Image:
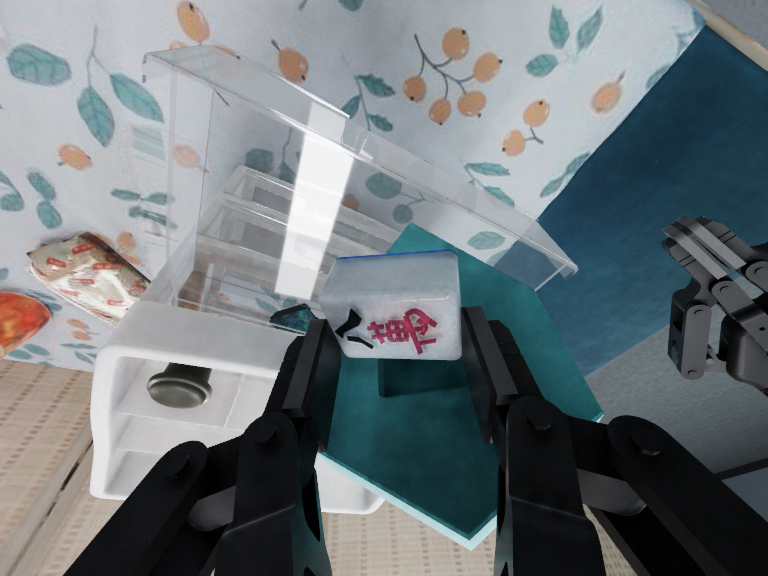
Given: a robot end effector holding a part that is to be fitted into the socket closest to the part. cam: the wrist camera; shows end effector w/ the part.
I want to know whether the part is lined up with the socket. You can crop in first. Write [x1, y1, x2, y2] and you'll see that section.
[250, 226, 600, 576]
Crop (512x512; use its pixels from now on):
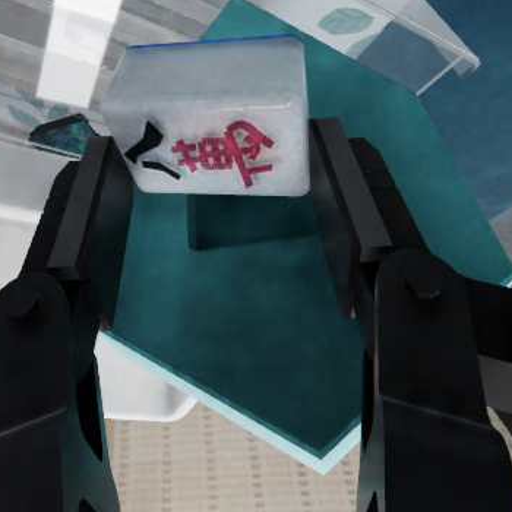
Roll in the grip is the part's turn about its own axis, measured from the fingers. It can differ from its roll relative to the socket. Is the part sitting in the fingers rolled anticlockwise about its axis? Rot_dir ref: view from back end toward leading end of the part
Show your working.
Across its leading end, its midline runs from (150, 162) to (309, 163)
Square in the fingers, that would run from (148, 174) to (307, 150)
So it's rolled about 11° clockwise
=> no
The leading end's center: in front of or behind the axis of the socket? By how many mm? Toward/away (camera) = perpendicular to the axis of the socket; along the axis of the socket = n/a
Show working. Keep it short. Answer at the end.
Leading end at (225, 162), socket at (272, 195)
Gap along the axis ≈ 13.2 mm
Pushed straight in, it lands at (233, 190)
Its miss has a component of 13.0 px away from the viewer
Scale that way ≈ 3.08 px/mm
Offset = 13.0 / 3.08 = 4.2 mm
=> 4.2 mm behind
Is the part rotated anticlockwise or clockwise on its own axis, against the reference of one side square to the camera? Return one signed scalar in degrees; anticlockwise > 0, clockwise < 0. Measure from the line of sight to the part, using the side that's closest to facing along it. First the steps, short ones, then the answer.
Across its leading end, its midline runs from (150, 162) to (309, 163)
Square to the camera, that would run from (148, 184) to (304, 141)
So it's rolled about 20° clockwise
=> -20
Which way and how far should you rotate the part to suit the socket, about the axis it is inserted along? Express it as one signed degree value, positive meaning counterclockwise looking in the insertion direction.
+12°
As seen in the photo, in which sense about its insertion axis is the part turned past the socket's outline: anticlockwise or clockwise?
clockwise
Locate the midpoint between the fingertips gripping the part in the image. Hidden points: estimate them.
(215, 167)
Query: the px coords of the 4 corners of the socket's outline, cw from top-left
(186, 170), (347, 143), (377, 226), (188, 252)
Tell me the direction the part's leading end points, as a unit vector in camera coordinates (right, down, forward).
[0.22, 0.73, 0.65]
